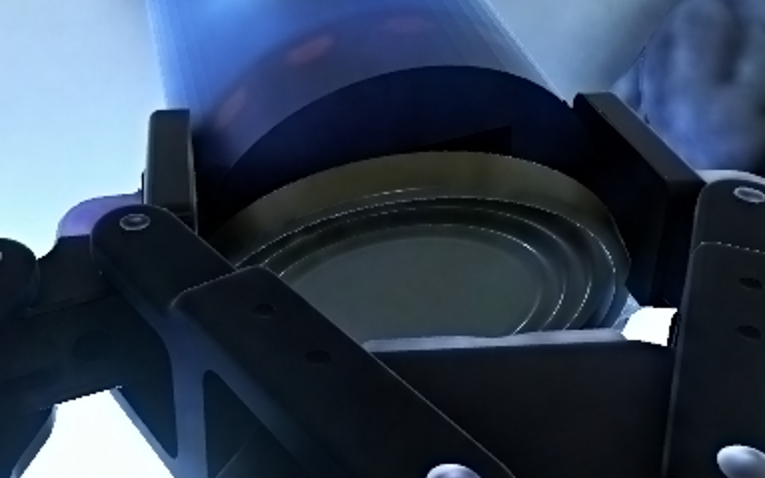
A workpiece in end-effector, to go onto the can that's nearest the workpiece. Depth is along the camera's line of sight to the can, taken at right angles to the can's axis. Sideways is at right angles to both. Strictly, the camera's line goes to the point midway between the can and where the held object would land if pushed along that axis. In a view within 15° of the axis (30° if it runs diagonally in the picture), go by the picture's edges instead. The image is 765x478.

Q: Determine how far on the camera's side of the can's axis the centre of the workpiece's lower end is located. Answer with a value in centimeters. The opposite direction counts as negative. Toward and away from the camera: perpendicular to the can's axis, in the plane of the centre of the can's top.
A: -0.4
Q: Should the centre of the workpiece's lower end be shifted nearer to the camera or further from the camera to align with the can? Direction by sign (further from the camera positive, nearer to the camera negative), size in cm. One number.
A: -0.4
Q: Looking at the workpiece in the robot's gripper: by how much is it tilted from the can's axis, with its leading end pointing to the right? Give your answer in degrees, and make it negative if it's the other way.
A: 9.2
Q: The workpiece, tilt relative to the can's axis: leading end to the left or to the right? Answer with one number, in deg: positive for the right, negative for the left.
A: 9.2
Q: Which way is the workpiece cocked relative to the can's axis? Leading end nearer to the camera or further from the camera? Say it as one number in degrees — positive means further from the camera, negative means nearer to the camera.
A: -6.2
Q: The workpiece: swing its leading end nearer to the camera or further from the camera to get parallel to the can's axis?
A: Further
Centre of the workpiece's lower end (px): (397, 293)
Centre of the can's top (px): (400, 239)
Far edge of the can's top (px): (446, 352)
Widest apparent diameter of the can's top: 418 px
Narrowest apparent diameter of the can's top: 276 px
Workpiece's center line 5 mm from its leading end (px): (402, 319)
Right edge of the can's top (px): (598, 160)
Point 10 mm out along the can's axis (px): (418, 282)
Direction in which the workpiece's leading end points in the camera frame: [-0.07, -0.73, 0.68]
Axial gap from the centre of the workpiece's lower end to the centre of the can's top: 0.8 cm
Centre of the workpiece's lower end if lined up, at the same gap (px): (414, 272)
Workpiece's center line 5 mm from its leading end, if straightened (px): (406, 316)
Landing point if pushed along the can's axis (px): (384, 260)
